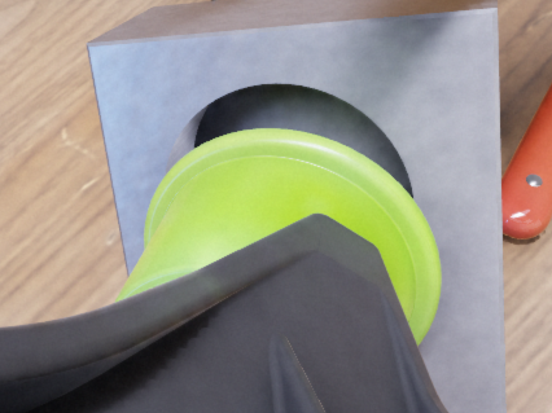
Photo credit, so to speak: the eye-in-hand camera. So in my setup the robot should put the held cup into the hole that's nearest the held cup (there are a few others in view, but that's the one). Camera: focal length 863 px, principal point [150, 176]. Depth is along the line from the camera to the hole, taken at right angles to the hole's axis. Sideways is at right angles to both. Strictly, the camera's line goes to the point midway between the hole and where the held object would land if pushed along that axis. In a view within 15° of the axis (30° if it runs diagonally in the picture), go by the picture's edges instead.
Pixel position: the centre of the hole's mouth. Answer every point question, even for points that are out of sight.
[282, 205]
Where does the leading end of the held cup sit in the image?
[286, 262]
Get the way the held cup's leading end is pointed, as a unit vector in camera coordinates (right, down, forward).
[0.37, -0.46, 0.81]
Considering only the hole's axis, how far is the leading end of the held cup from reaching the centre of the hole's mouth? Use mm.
33 mm
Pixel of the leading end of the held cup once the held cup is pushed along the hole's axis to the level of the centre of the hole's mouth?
[319, 190]
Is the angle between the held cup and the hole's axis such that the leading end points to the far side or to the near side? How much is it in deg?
near side, 6.7°
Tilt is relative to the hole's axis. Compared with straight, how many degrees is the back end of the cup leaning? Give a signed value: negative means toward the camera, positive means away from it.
+6.7°
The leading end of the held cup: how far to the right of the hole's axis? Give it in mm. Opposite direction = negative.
+5
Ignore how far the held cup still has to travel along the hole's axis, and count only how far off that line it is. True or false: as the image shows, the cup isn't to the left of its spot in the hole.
True
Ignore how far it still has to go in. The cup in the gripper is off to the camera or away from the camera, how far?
To the camera, 7 mm.
